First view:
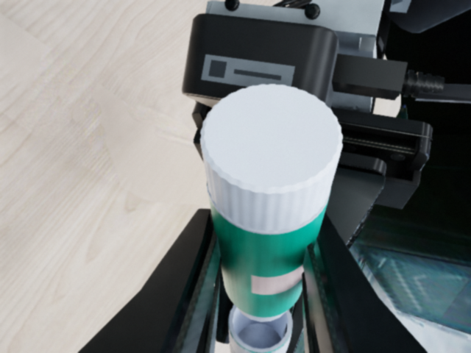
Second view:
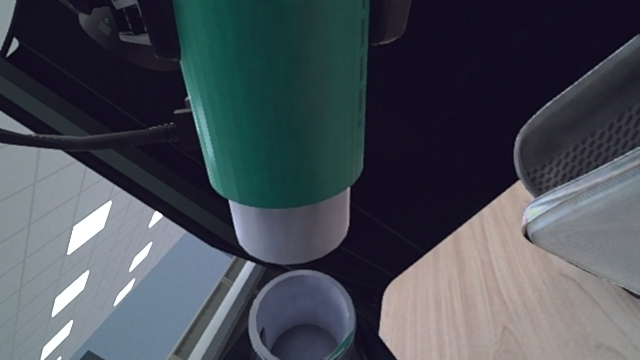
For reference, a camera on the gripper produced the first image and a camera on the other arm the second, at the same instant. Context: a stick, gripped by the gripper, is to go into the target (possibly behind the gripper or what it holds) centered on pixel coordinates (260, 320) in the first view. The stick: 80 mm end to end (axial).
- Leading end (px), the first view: (262, 290)
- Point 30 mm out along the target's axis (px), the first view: (262, 281)
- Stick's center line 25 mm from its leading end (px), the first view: (264, 260)
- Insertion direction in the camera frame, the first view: [0.02, 0.68, 0.73]
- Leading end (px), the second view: (292, 222)
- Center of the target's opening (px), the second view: (302, 314)
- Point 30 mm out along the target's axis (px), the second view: (296, 232)
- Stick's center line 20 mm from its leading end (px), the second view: (282, 117)
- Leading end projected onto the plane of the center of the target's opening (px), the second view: (299, 303)
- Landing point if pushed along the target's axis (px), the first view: (260, 327)
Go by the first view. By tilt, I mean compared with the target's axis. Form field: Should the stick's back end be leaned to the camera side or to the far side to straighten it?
The back end should be leaned 9° to the far side.
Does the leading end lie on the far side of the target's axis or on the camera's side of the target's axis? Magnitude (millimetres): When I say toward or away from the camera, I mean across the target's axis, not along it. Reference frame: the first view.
2.8 mm to the camera's side
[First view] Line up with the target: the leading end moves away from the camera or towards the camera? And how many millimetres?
2.8 mm away
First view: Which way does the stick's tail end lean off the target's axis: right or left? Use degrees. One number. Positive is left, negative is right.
0
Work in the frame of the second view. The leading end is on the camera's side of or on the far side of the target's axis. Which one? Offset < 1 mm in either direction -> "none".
Far side
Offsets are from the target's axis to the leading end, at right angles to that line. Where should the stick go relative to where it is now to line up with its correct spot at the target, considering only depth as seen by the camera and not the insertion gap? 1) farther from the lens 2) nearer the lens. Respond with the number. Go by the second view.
2
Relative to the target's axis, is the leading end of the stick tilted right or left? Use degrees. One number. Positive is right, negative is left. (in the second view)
1
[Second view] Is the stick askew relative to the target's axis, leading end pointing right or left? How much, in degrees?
1 deg right
